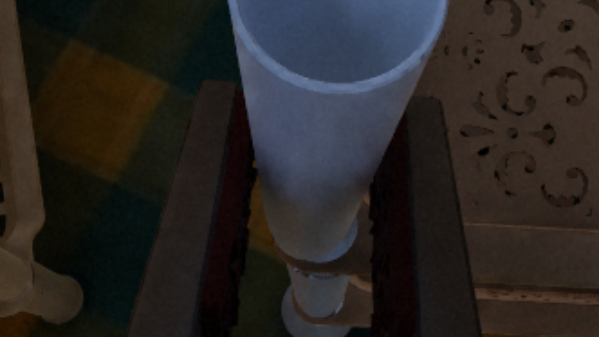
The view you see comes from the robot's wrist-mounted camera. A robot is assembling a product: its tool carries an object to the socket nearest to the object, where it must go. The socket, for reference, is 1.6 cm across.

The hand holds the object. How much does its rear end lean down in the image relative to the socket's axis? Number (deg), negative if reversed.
1

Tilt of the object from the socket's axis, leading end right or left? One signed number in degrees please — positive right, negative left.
-1

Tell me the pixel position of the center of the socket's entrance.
(319, 224)

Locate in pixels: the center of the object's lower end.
(307, 224)

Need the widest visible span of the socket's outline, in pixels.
77 px

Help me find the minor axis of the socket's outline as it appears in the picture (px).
76 px

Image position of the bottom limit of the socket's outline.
(319, 262)

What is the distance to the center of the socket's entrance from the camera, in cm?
19.3 cm

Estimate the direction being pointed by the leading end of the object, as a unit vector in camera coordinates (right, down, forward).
[-0.04, 0.21, 0.98]

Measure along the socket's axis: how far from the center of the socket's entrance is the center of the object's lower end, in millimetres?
Can't tell exactly when looking along the axis: probably 0 to 6 mm. A side view would help.

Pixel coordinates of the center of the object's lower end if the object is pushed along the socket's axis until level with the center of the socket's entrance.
(307, 226)

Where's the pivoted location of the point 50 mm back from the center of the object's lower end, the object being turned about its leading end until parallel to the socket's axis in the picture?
(308, 165)

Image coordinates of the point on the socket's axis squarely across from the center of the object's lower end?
(319, 222)

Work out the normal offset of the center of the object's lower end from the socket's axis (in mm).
2.6 mm

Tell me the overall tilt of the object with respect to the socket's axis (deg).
2°
